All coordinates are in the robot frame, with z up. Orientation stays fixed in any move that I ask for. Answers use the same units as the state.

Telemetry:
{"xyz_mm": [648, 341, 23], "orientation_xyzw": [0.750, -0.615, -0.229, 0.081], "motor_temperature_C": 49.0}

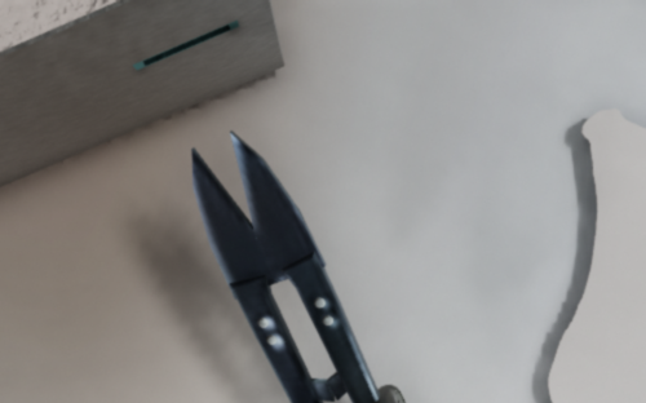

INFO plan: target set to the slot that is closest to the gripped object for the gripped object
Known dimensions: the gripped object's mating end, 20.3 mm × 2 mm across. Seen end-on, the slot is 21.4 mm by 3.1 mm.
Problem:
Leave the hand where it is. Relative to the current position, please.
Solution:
[0, 0, 0]
